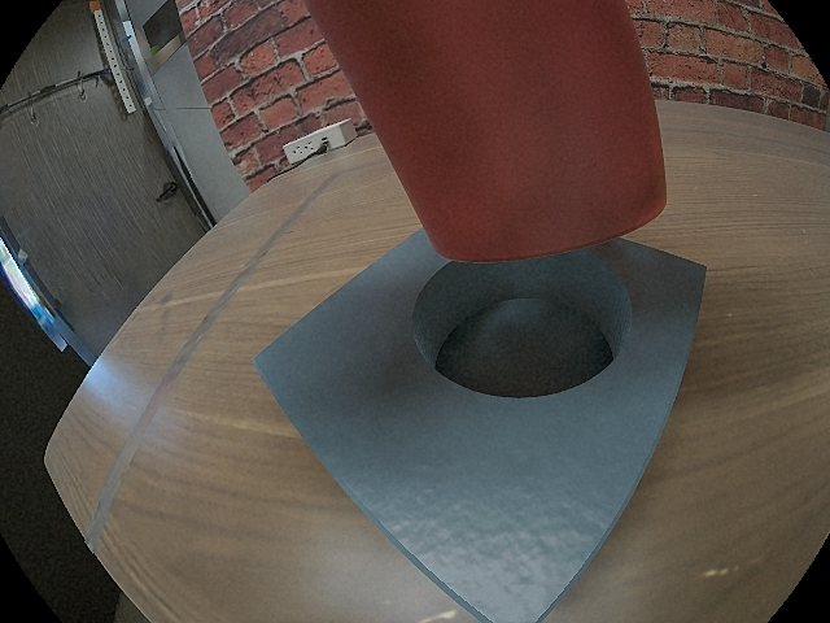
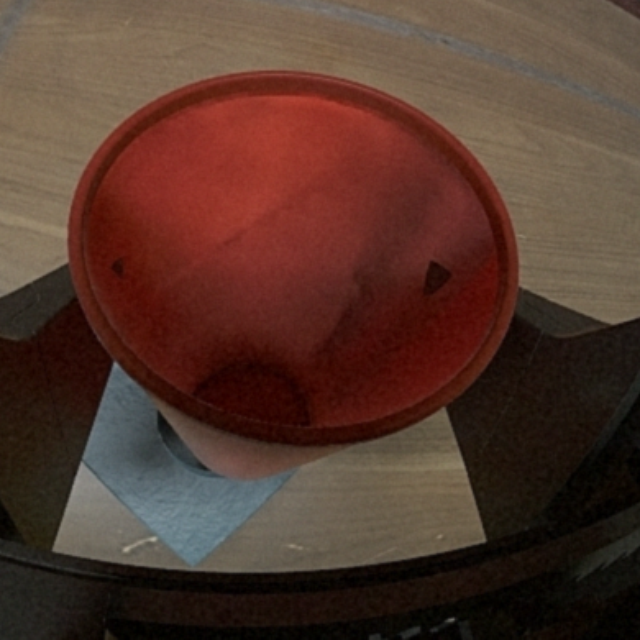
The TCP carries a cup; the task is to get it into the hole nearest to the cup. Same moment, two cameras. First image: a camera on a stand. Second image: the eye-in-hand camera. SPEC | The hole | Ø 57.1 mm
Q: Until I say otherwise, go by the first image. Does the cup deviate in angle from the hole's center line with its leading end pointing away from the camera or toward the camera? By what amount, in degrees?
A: Toward, 14°
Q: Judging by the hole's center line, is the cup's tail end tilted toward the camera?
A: No
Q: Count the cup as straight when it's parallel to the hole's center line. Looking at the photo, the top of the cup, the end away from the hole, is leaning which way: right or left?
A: left
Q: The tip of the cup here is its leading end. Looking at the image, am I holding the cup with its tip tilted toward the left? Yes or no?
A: No
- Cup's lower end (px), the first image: x=547, y=212
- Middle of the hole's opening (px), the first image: x=520, y=299
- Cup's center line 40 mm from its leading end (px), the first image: x=483, y=33
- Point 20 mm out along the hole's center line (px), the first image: x=514, y=230
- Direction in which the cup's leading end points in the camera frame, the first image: [0.36, 0.84, 0.40]
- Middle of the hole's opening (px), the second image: x=221, y=418
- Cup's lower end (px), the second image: x=247, y=420
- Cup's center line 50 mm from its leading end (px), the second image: x=258, y=383
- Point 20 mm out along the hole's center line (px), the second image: x=227, y=419
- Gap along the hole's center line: 23.2 mm
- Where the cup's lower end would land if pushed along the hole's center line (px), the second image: x=237, y=419
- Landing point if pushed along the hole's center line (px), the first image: x=549, y=295
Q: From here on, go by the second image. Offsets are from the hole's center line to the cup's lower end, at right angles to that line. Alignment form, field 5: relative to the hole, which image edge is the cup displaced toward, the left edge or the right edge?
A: Right edge
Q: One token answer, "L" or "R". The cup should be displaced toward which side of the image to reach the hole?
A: L
